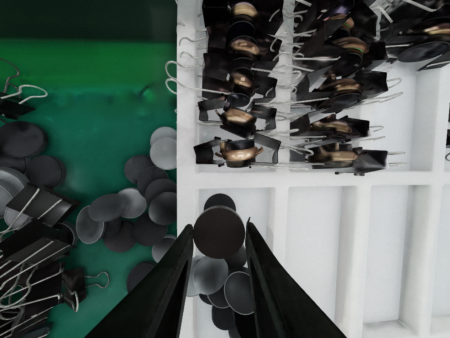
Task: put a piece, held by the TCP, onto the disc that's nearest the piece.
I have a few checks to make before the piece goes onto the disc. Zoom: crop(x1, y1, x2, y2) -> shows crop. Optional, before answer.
crop(150, 140, 290, 280)
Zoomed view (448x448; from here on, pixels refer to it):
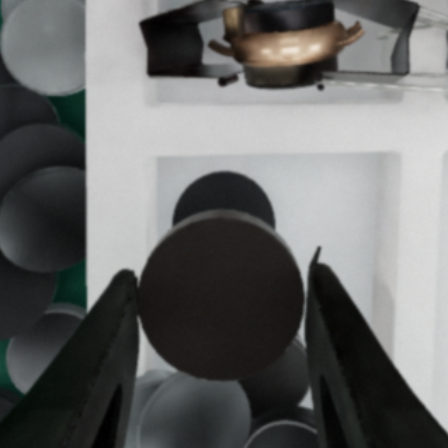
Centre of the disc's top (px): [224, 226]
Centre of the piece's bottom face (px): [222, 285]
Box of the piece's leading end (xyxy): [145, 209, 298, 359]
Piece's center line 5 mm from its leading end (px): [221, 296]
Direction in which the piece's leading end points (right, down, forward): [-0.01, -0.05, 1.00]
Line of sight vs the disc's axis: 19°
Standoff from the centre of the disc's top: 77 mm
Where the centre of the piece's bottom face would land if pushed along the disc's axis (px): [210, 193]
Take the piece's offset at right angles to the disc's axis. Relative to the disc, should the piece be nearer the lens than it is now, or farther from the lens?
Farther
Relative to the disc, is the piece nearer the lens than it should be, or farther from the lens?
Nearer
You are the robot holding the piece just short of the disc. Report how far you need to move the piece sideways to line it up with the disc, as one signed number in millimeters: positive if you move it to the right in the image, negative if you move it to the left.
+3 mm
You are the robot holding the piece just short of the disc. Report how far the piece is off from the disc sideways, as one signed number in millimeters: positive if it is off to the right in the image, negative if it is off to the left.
-3 mm
